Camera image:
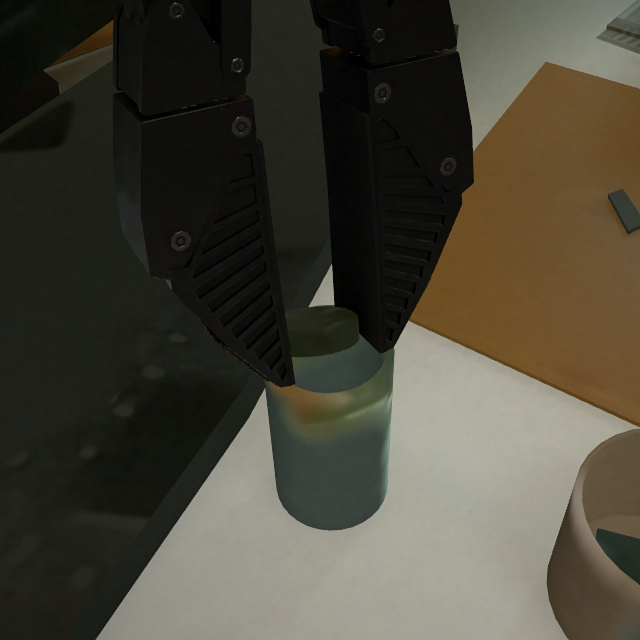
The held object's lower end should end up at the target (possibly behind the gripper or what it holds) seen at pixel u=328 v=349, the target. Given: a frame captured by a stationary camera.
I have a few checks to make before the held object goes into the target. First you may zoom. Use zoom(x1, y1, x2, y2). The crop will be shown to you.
zoom(170, 200, 400, 430)
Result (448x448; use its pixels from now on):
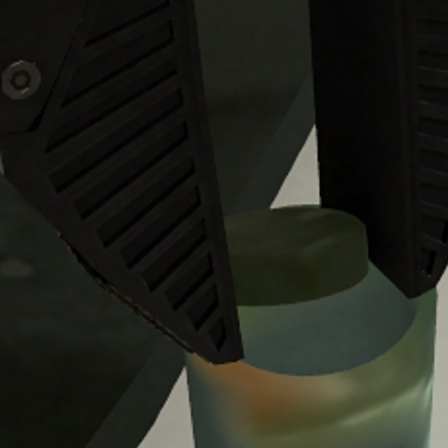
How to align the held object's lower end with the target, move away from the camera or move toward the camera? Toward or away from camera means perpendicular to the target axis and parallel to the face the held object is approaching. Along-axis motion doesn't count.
Away
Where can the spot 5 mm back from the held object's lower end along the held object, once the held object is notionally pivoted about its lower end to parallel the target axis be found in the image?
[276, 252]
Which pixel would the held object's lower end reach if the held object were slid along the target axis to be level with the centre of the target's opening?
[279, 312]
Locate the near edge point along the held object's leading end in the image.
[275, 306]
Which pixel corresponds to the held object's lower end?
[277, 277]
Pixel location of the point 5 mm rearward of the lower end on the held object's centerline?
[274, 244]
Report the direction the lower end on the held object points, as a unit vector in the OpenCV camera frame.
[0.09, 0.96, 0.27]
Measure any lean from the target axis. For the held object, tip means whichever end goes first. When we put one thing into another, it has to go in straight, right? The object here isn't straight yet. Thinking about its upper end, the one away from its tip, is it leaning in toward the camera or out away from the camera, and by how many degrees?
Out away from the camera, 28.6 degrees.
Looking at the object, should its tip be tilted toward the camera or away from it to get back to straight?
away
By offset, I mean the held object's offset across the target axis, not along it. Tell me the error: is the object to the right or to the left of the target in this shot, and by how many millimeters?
To the left, 4.2 millimeters
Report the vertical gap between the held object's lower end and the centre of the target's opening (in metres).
0.0072 m
